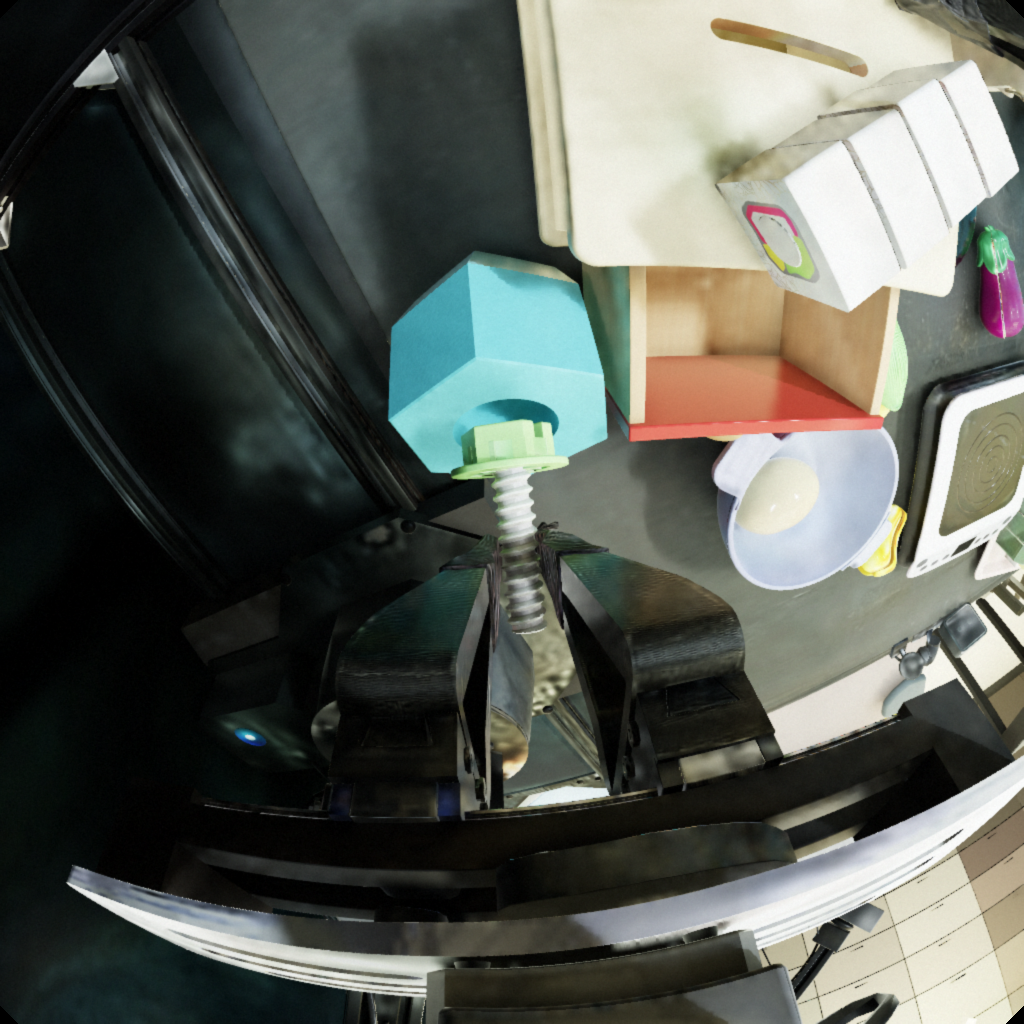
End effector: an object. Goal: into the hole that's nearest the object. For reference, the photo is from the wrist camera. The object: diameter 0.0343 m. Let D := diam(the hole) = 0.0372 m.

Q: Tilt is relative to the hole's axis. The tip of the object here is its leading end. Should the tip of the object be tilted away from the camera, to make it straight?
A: Yes
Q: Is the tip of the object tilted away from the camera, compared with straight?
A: No
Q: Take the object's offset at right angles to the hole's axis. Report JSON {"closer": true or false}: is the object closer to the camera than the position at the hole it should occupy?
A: {"closer": true}
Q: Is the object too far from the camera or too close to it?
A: Too close to the camera, by 24 mm.
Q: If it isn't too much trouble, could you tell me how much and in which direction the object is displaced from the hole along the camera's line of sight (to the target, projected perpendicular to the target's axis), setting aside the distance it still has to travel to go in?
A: 24 mm toward the camera
